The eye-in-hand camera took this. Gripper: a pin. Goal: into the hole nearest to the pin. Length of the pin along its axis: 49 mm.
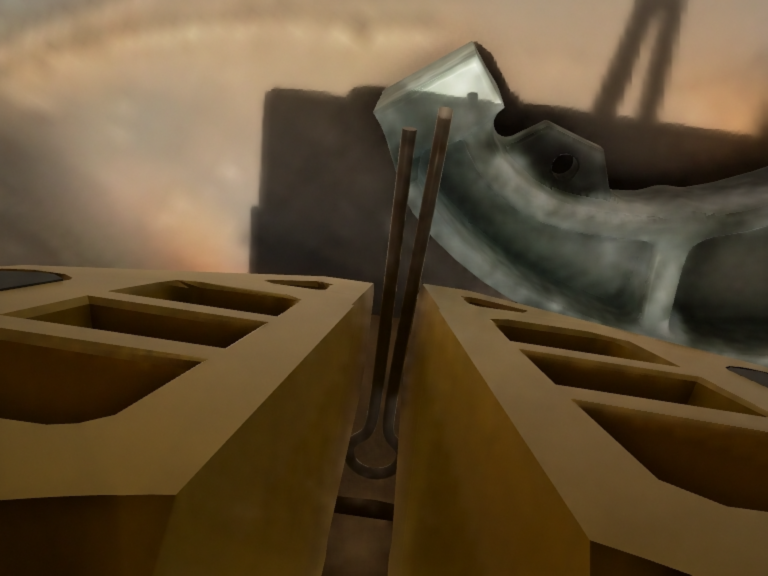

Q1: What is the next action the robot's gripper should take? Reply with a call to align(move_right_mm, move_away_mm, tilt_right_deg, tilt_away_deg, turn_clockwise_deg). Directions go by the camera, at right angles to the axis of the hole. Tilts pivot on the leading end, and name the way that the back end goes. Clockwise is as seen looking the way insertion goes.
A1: align(-0.3, -2.8, -1, 0, 0)
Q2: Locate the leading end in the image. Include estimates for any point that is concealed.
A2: (371, 477)
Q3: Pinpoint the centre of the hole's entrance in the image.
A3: (364, 507)
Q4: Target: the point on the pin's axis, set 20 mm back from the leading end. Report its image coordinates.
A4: (390, 351)
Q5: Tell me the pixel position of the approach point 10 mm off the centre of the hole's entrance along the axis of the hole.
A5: (372, 448)
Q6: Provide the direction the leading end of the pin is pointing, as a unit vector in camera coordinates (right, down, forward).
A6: [-0.12, 0.87, 0.47]
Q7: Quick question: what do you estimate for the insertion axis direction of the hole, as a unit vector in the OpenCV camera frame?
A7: [-0.11, 0.88, 0.47]
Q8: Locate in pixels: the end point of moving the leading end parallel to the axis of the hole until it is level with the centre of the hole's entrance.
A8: (369, 492)
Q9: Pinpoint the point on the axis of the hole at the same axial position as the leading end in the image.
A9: (366, 493)
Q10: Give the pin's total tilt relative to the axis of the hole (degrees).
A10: 0.8
